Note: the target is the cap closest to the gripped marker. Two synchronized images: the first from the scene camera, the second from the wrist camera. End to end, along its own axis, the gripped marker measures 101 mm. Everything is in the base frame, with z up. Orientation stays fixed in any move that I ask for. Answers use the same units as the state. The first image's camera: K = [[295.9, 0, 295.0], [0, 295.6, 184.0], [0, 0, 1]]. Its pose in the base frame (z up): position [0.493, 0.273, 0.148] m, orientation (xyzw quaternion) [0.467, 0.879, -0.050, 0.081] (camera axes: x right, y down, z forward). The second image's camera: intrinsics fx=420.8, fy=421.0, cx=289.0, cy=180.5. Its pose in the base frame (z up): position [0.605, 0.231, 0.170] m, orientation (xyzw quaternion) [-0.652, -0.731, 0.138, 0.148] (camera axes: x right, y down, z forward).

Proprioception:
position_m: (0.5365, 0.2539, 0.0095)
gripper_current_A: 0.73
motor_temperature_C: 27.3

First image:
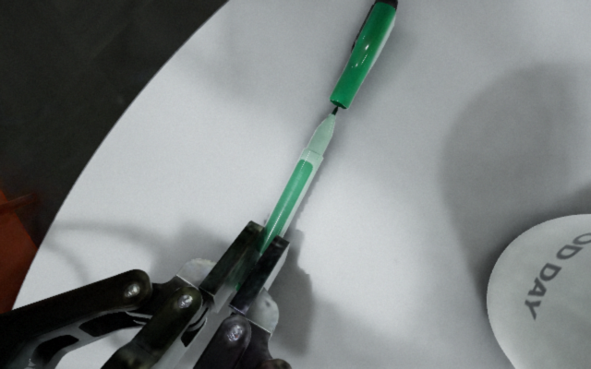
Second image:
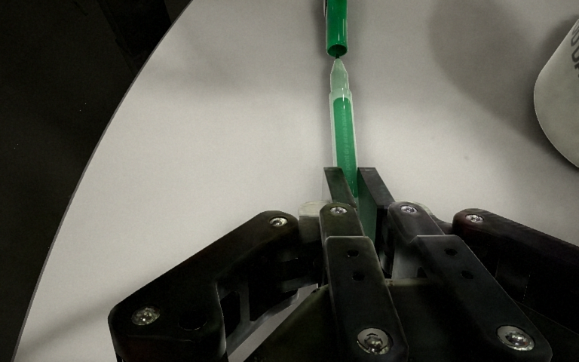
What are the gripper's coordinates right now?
(0.5365, 0.2539, 0.0095)
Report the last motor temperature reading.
27.3 C
